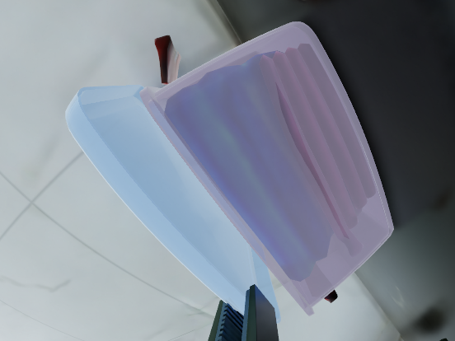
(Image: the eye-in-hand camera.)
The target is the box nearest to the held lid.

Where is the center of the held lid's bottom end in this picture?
(201, 192)
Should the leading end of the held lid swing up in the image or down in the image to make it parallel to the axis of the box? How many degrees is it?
0°
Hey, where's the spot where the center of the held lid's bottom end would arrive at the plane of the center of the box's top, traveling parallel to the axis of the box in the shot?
(219, 180)
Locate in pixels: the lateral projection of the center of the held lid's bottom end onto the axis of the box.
(214, 211)
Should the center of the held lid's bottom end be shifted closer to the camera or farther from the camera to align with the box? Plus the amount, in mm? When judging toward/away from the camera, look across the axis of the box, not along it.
Hard to tell from this view: probably between 14.0 mm closer and 11.0 mm farther. I'd look again from closer, or from another side.
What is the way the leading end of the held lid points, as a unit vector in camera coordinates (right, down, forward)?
[0.82, -0.56, -0.15]
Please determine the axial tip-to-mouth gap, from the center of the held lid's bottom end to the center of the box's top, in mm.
15.9 mm
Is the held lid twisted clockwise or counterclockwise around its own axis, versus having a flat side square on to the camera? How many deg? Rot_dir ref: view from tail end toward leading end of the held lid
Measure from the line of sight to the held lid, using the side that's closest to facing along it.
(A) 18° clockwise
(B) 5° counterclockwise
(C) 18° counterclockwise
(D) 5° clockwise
A
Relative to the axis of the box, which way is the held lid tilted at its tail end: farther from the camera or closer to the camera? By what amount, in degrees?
Farther, 6°
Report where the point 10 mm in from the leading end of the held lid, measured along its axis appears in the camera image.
(190, 199)
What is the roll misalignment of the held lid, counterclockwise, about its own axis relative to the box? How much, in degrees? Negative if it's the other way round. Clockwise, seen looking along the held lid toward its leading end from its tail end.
+2
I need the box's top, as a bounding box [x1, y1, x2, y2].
[130, 88, 314, 322]
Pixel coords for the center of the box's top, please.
(232, 199)
